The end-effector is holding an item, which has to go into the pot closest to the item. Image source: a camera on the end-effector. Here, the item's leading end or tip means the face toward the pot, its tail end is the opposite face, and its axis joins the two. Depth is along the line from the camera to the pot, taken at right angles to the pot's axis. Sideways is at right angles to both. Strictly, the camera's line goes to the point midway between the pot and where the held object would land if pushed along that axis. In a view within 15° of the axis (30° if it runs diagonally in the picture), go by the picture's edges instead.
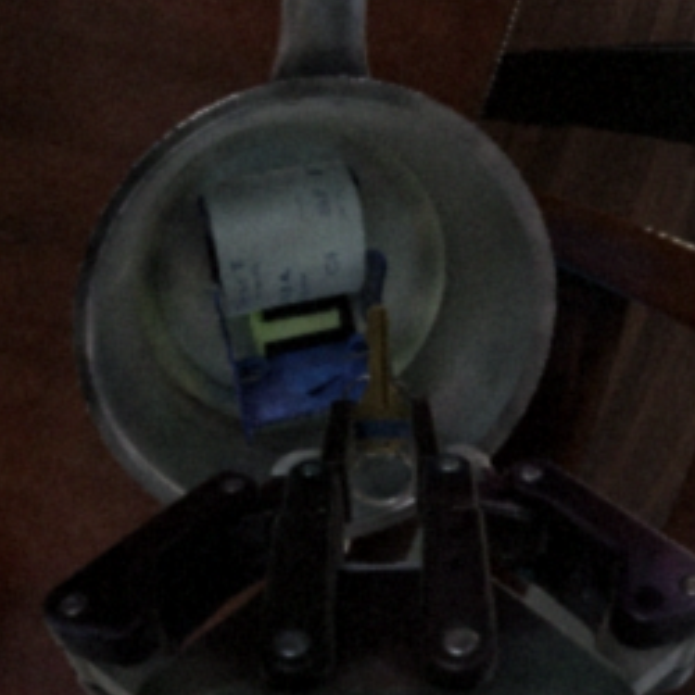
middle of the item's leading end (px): (380, 441)
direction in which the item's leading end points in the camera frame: [-0.01, -0.43, 0.90]
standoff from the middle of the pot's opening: 6.5 mm
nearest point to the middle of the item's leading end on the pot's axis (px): (338, 350)
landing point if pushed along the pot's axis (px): (374, 431)
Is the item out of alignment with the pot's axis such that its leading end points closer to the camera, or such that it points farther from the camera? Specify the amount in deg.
farther, 9°
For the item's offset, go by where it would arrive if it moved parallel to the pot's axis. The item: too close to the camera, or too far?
Too far
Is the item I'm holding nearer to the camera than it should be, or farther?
It's farther than it should be.
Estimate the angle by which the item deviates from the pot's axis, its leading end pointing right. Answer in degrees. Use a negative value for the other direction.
15
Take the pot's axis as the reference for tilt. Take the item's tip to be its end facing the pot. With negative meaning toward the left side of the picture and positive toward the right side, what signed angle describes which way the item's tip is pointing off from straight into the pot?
+15°
